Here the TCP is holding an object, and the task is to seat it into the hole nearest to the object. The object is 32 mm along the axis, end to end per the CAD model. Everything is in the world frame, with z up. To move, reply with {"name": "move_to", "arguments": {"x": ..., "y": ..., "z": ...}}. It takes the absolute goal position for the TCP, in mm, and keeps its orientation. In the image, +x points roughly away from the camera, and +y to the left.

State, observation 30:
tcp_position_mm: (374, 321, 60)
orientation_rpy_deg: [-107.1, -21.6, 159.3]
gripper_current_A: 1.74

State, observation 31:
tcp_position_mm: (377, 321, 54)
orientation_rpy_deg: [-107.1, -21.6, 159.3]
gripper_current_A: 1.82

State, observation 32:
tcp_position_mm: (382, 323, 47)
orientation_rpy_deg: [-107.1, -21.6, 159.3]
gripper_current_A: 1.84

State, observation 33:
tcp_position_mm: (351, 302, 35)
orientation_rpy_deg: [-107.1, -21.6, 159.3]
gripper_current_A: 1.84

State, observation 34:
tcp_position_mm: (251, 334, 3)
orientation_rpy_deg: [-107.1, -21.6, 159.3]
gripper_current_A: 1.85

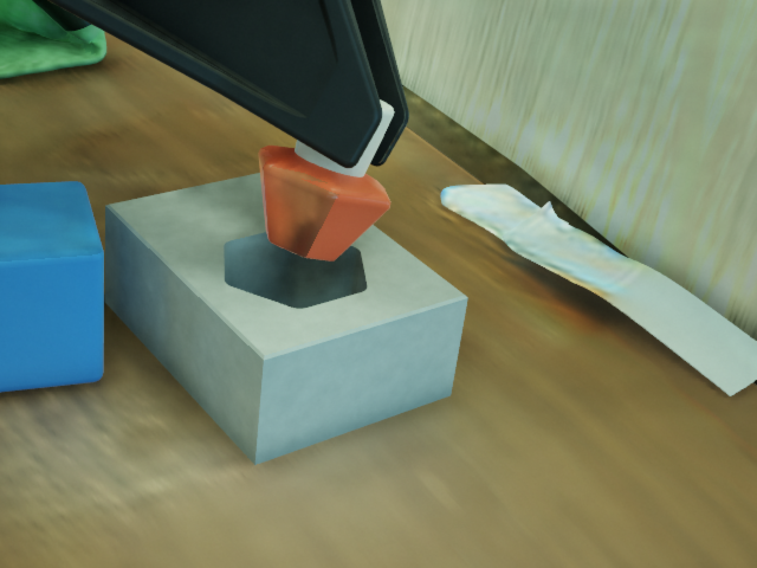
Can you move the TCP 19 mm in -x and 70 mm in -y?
{"name": "move_to", "arguments": {"x": 232, "y": 264, "z": 3}}

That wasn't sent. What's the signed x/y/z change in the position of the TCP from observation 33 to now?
(-100, 32, -32)

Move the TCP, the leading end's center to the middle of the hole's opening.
{"name": "move_to", "arguments": {"x": 251, "y": 335, "z": -2}}
